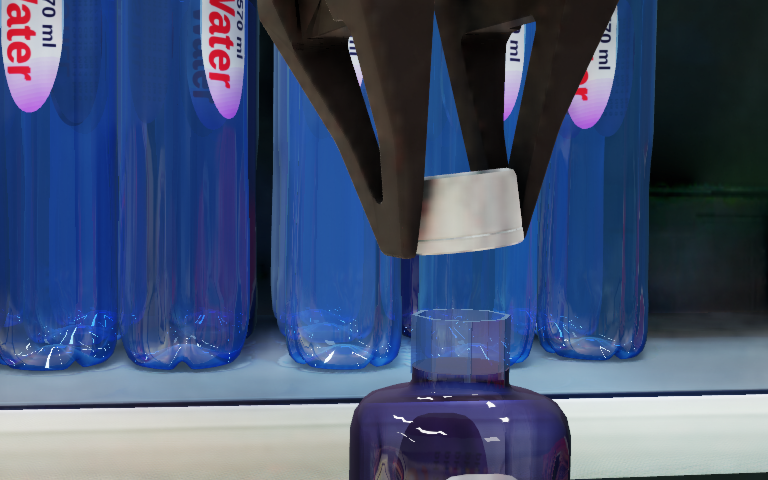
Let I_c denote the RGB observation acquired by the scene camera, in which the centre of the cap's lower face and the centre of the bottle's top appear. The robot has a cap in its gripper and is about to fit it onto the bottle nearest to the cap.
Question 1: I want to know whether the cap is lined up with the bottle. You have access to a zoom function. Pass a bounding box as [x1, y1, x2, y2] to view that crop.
[370, 100, 620, 350]
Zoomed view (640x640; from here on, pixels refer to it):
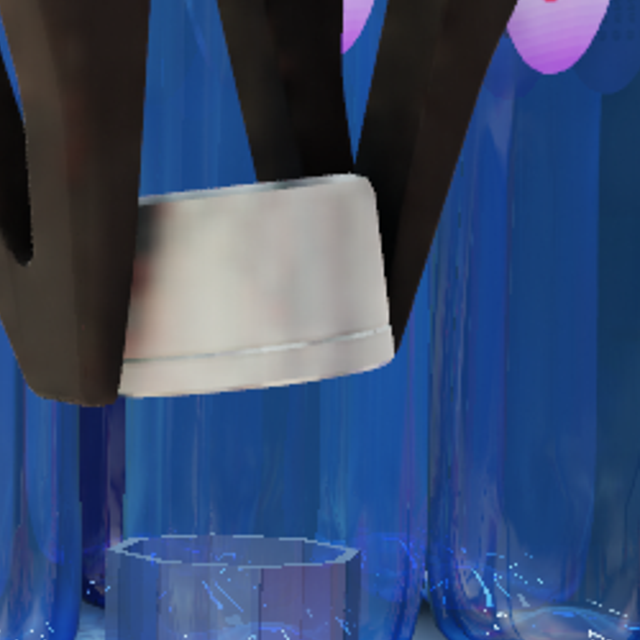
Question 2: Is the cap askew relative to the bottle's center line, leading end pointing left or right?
right
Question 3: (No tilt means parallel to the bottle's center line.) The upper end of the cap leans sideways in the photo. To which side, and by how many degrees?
Left, 7.1°
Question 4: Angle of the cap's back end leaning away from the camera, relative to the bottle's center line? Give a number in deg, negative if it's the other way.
-1.9
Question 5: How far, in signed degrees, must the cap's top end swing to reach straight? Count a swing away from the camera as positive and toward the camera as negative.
+1.9°
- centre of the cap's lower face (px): (239, 376)
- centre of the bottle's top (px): (234, 549)
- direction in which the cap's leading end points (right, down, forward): [0.11, 0.99, 0.07]
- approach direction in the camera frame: [-0.01, 1.00, 0.05]
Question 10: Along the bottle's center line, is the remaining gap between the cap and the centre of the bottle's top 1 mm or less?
no
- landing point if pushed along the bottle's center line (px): (236, 549)
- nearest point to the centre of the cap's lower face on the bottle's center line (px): (237, 376)
